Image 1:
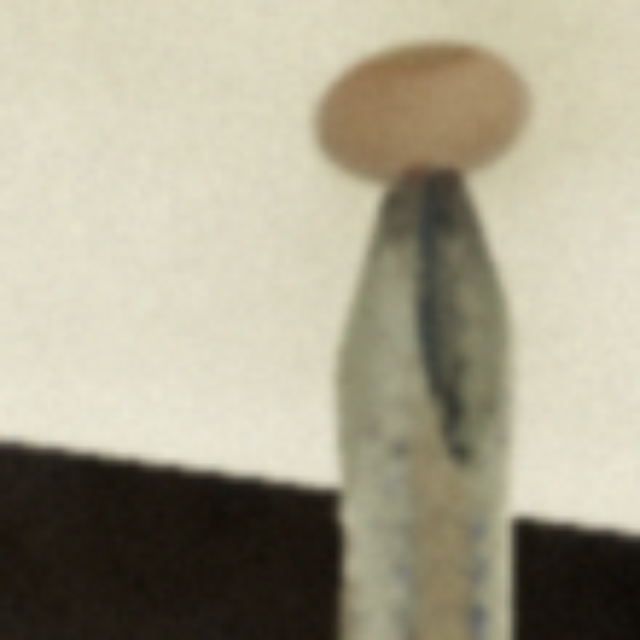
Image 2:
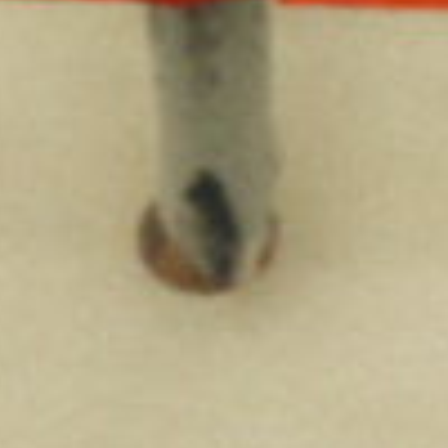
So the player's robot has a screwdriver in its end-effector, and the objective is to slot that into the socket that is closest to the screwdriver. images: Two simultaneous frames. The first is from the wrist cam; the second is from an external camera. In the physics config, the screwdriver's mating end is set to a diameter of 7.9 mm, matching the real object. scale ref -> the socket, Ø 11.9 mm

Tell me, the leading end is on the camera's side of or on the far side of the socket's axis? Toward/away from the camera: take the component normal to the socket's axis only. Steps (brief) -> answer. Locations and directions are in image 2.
Image 2: leading end at [224, 268], socket at [207, 235]
Image 1: leading end at [426, 182], socket at [421, 118]
Let g be the gap along the axis, d the offset away from image 2's camera, and s the offset to the right in image 2
s ≈ 1.4 mm
In image 2 it looks -3.2 mm out along the axis: 0.54 g + 0.84 d - 0.01 s = -3.2
In image 1 it looks 3.7 mm out along the axis: 0.8 g - 0.59 d + 0.14 s = 3.7
Solving: g = 1.1 mm, d = -4.5 mm
=> Camera's side
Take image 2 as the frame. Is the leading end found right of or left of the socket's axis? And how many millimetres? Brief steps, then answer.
Leading end at [224, 268], socket at [207, 235]
Gap along the axis ≈ 1.1 mm
Pushed straight in, it lands at [224, 274]
Its miss has a component of 15.0 px right
Scale that way ≈ 10.79 px/mm
Offset = 15.0 / 10.79 = 1.4 mm
=> 1.4 mm right
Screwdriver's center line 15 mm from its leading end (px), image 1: [426, 395]
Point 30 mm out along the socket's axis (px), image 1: [421, 564]
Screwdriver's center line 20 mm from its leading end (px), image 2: [216, 141]
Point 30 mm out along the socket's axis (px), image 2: [194, 36]
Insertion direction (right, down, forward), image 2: [0.18, 0.48, 0.86]
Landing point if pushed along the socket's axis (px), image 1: [426, 167]
